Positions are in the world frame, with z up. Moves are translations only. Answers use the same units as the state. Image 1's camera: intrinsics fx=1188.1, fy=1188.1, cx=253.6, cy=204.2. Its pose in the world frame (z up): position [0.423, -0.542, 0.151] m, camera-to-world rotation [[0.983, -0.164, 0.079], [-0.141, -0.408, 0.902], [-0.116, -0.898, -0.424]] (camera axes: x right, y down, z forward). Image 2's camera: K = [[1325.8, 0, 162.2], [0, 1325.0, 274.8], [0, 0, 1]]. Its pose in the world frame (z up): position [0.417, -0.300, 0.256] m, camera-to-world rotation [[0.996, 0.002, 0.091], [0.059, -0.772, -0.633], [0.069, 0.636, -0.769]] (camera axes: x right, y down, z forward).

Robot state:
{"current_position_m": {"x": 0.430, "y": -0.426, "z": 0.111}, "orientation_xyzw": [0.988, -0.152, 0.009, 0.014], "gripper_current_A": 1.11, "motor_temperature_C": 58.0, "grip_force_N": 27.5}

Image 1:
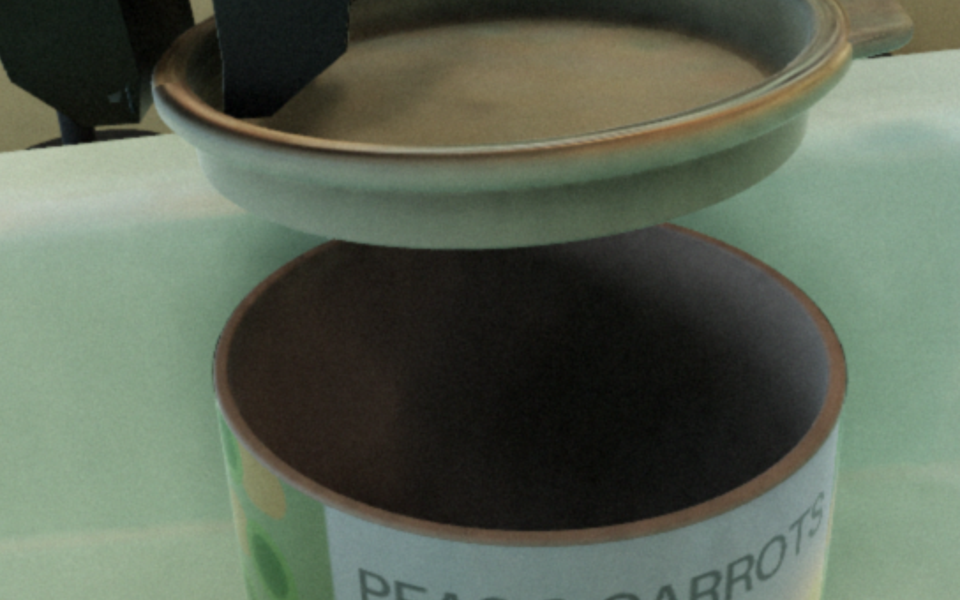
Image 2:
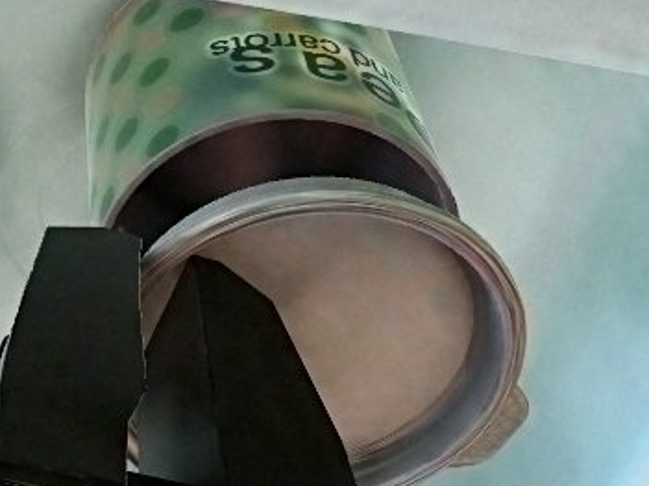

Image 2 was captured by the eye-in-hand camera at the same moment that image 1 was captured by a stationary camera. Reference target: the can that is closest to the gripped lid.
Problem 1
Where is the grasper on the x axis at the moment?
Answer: 0.430 m

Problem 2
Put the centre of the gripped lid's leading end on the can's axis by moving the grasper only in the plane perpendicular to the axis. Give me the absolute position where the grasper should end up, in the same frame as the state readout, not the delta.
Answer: {"x": 0.430, "y": -0.431, "z": 0.111}

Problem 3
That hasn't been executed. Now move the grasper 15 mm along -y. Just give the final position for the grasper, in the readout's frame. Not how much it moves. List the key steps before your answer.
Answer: Now at {"x": 0.430, "y": -0.426, "z": 0.111}
Move by {"x": 0.000, "y": -0.015, "z": 0.000}
x: 0.430 + 0.000 = 0.430
y: -0.426 - 0.015 = -0.441
z: 0.111 + 0.000 = 0.111
Answer: {"x": 0.430, "y": -0.441, "z": 0.111}
